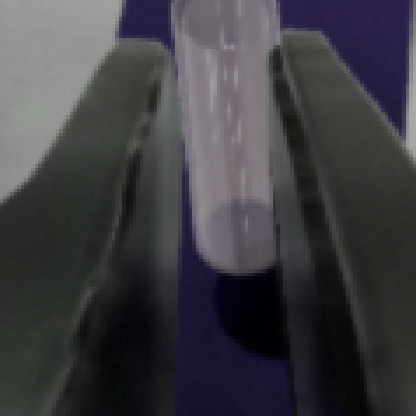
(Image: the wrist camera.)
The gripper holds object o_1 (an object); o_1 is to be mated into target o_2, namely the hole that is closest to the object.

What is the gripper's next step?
Move the object 3.9 mm right and 4.3 mm towards the camera. Then guide it straight in.

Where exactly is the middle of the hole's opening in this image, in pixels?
(283, 296)

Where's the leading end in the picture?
(242, 233)

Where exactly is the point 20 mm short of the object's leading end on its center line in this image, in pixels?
(232, 112)

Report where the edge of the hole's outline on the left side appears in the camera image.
(213, 299)

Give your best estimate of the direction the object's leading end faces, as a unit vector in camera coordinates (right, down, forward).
[0.03, 0.70, 0.71]

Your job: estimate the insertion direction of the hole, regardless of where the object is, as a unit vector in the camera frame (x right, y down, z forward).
[0.02, 0.69, 0.72]

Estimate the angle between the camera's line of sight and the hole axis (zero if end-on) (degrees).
31

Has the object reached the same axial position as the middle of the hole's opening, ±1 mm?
no

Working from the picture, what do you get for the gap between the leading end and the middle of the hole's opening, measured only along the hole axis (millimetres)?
5.3

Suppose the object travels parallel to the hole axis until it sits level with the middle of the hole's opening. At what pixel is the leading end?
(244, 262)
